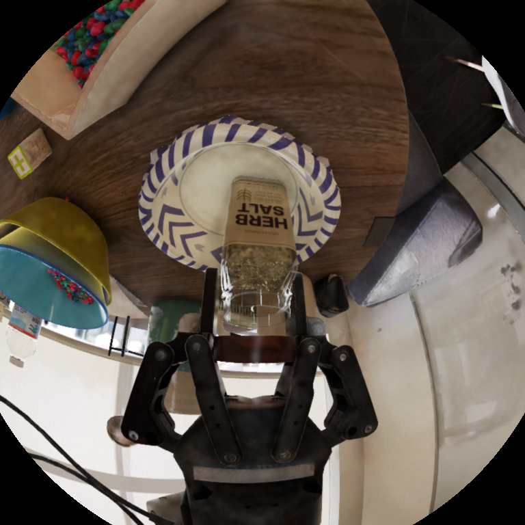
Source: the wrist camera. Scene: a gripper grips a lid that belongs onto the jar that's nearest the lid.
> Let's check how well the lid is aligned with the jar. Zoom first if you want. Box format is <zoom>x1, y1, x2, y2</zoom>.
<zoom>190, 250, 320, 380</zoom>
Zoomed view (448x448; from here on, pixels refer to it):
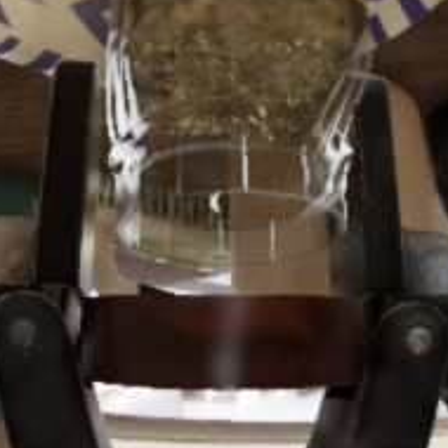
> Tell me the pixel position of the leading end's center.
(222, 303)
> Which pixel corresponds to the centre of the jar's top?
(232, 233)
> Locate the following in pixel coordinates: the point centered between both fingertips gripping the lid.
(219, 80)
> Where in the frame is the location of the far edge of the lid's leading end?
(223, 310)
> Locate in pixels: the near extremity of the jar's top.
(232, 188)
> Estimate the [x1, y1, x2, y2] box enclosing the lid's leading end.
[81, 293, 363, 310]
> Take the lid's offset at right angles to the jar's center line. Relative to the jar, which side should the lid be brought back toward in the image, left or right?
Right
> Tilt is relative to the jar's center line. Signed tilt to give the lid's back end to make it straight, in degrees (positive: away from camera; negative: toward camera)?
-10°
